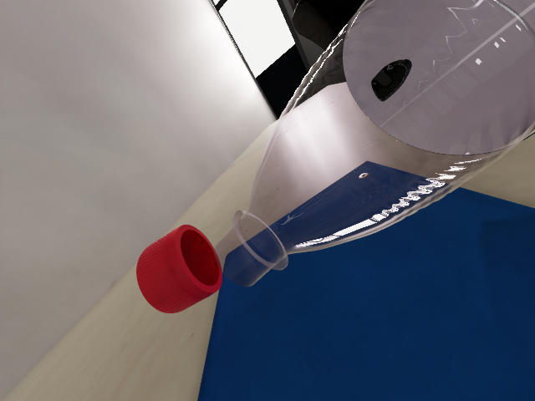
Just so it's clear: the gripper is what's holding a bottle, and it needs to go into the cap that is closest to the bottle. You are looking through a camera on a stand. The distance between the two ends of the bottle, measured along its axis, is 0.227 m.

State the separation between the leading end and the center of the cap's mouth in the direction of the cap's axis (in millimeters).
10 mm

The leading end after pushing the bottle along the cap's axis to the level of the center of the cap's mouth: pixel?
x=217, y=272

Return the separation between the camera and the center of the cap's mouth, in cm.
8.2 cm

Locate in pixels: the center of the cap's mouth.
x=201, y=256

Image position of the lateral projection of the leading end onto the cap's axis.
x=222, y=243

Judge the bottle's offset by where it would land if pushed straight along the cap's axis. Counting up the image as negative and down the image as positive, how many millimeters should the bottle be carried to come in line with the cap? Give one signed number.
-10 mm

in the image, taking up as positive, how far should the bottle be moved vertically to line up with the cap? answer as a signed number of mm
+10 mm

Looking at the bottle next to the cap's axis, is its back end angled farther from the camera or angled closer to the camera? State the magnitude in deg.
Closer, 16°

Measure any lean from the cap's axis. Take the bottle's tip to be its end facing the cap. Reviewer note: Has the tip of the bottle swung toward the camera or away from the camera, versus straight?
The tip has swung 16° away from the camera.

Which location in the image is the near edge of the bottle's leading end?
x=223, y=273

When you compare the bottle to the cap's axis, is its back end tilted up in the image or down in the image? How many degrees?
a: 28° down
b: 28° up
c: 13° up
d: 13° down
c

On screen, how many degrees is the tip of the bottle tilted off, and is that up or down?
13°, down

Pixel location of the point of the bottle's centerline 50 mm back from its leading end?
x=317, y=183

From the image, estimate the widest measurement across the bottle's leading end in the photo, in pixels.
55 px

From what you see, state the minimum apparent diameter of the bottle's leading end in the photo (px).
32 px

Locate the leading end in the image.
x=237, y=261

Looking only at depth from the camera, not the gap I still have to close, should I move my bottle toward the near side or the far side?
Toward the near side.

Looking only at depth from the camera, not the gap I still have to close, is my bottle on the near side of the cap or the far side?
It's on the far side.
